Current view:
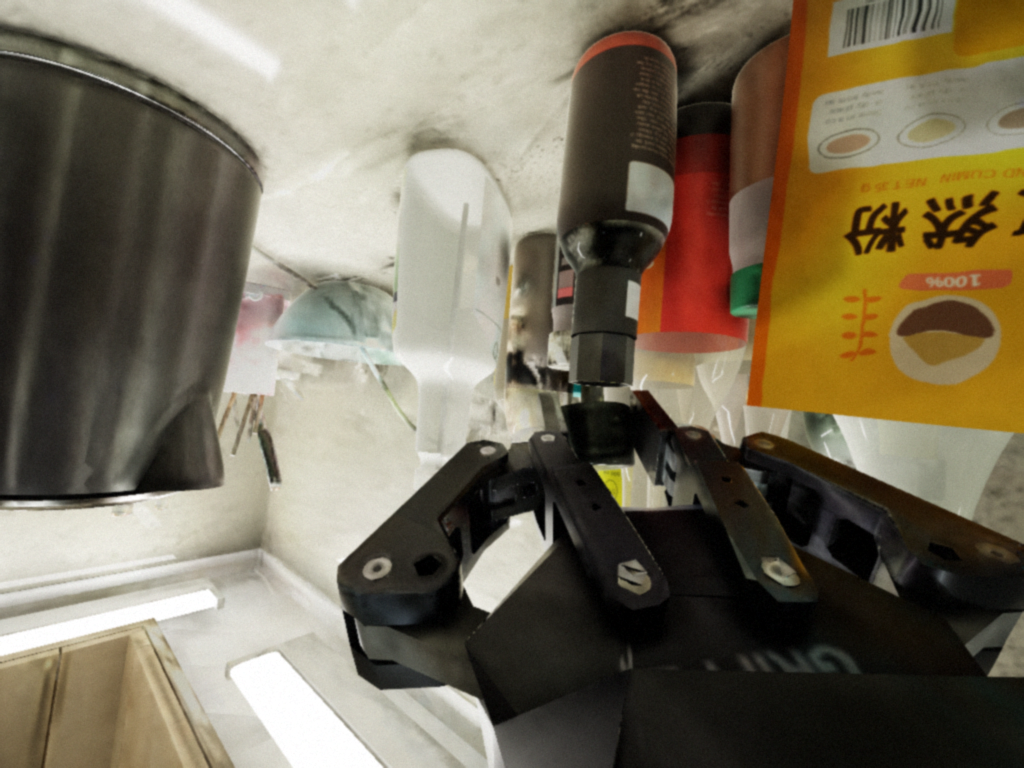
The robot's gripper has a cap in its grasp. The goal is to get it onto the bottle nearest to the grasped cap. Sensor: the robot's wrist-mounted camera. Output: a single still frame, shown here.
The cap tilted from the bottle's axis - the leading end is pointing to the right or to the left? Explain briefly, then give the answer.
Leading end at (589, 410)
20 mm back along its center line: (593, 457)
If it were straight, that would be at (586, 457)
The difference has a component of 7.1 px to the right
At about 2.45 px/mm, that's 7.1 / 2.45 = 2.9 mm
Its rear end leans asin(2.9 / 20) = 8° that way, so its leading end points to the left
=> left
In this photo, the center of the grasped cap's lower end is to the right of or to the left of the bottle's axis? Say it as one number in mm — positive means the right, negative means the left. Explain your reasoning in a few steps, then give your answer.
Leading end at (589, 410), bottle at (599, 384)
Gap along the axis ≈ 12.5 mm
Pushed straight on, it lands at (591, 380)
Its miss has a component of 8.5 px to the left
Scale that way ≈ 2.31 px/mm
Offset = 8.5 / 2.31 = 3.7 mm
=> -3.7
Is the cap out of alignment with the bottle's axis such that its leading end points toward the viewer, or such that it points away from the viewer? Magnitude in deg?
10 degrees away
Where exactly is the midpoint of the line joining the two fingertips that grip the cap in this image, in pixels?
(591, 413)
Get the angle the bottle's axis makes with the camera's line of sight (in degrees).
85
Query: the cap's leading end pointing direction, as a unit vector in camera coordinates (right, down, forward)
[-0.03, -0.96, 0.27]
